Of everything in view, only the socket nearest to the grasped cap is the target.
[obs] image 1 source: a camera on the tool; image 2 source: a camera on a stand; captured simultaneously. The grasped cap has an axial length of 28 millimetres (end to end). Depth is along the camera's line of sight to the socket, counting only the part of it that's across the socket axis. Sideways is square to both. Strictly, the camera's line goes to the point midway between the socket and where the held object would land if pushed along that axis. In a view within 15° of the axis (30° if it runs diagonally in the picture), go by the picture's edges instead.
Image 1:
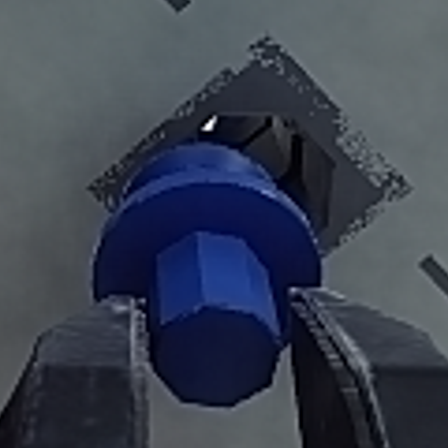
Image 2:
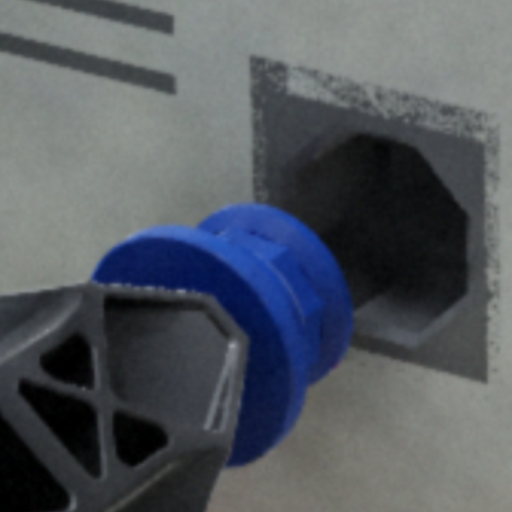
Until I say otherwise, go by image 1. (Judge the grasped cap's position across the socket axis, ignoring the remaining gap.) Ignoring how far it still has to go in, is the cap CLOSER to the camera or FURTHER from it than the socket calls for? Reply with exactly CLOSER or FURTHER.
CLOSER
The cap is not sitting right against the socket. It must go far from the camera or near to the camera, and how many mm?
Far from the camera, by 3 mm.
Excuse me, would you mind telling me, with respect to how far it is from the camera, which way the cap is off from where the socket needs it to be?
Too near the camera
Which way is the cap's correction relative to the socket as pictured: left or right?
Right
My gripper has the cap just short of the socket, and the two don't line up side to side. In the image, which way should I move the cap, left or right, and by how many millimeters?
Right, 6 mm
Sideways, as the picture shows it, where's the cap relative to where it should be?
Too far left
